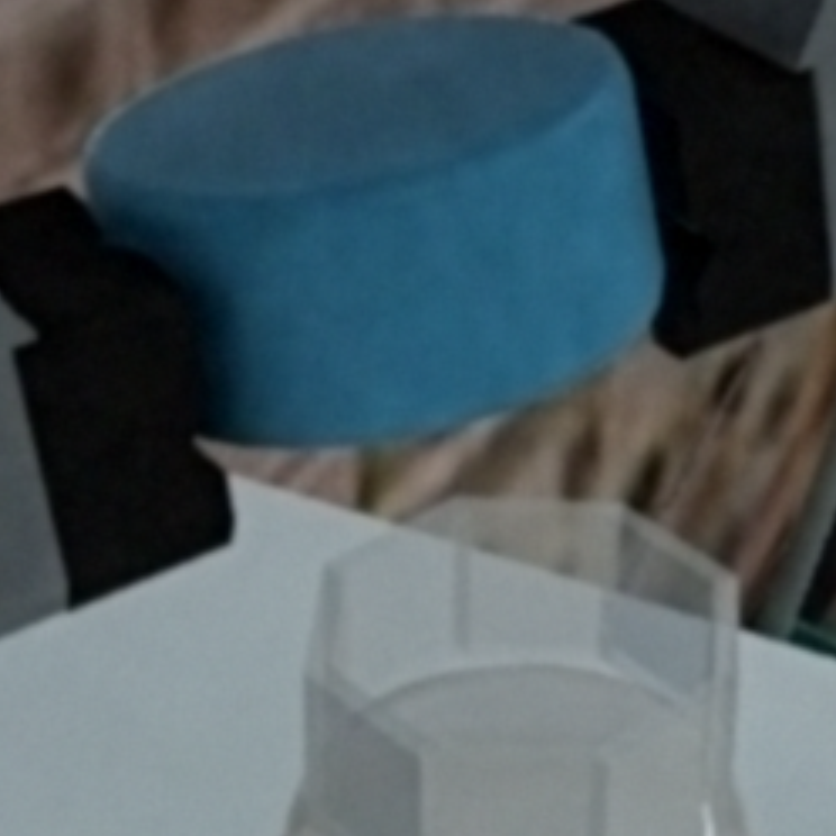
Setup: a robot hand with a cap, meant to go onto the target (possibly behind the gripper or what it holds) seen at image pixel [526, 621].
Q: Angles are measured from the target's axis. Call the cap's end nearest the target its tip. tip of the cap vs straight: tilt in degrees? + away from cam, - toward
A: -9°
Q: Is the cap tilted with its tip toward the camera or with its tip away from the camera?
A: It's tilted 9° with its tip toward the camera.
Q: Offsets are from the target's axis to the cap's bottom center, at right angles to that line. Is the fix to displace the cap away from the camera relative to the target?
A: No
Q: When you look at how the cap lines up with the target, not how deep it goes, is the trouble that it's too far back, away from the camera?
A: Yes
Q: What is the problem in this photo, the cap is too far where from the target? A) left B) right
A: A
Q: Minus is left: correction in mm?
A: 7.2 mm
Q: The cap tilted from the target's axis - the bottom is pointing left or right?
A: Right
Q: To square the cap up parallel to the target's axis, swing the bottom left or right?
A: Left
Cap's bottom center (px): x=405, y=335
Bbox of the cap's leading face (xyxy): [137, 229, 666, 460]
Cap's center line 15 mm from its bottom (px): x=354, y=96
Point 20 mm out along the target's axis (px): x=537, y=324
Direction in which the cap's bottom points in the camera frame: [0.11, 0.92, 0.39]
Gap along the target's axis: 10.4 mm
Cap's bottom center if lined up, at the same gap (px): x=532, y=472
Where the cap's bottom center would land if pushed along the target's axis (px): x=404, y=479
